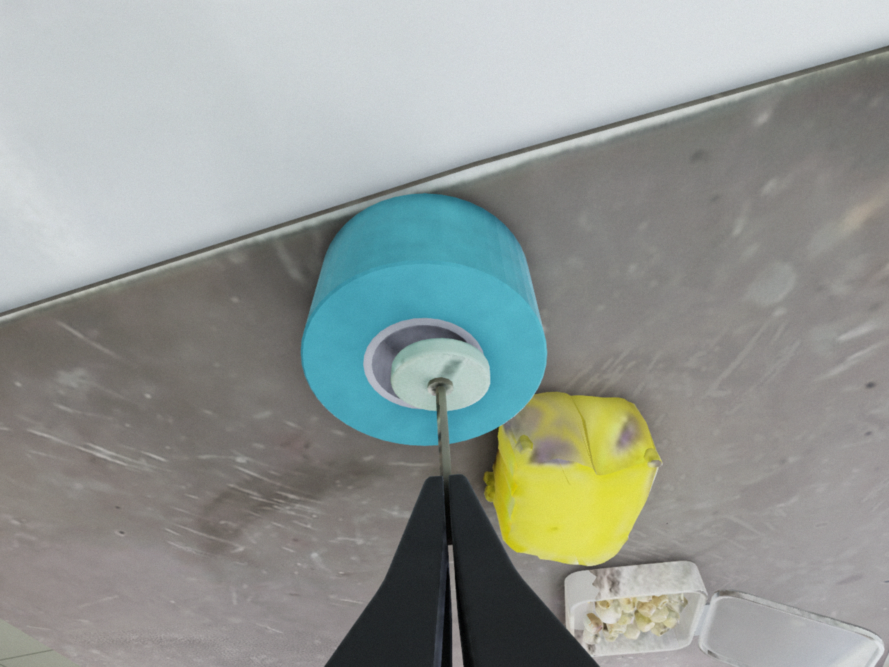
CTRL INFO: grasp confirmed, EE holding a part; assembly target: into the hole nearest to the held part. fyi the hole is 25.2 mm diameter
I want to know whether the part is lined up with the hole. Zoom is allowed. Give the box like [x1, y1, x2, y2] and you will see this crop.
[300, 240, 600, 540]
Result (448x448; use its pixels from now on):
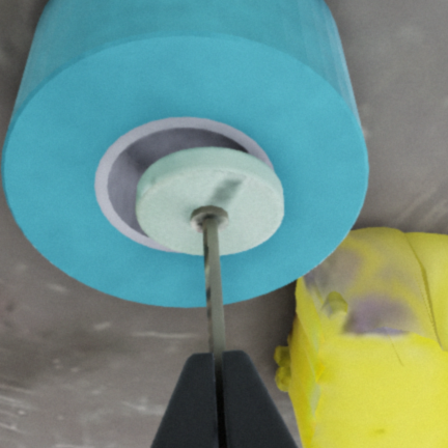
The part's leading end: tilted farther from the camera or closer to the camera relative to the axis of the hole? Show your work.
If it were straight, the part would be seen about 42° from end-on
It's seen about 53° from end-on
Its back end leans 53 - 42 = 11° farther from the camera, so its leading end points closer to the camera
Final answer: Closer
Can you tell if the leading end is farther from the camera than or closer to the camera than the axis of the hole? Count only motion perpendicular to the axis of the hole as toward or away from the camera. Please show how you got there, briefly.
Leading end at x=209, y=191, hole at x=185, y=189
Gap along the axis ≈ 2.8 mm
Pushed straight in, it lands at x=209, y=180
Its miss has a component of 9.3 px closer to the camera
Scale that way ≈ 4.67 px/mm
Offset = 9.3 / 4.67 = 2.0 mm
Final answer: Closer
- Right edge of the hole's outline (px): x=264, y=189
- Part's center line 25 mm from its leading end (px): x=209, y=336
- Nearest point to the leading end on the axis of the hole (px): x=185, y=201
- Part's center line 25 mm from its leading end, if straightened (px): x=211, y=316
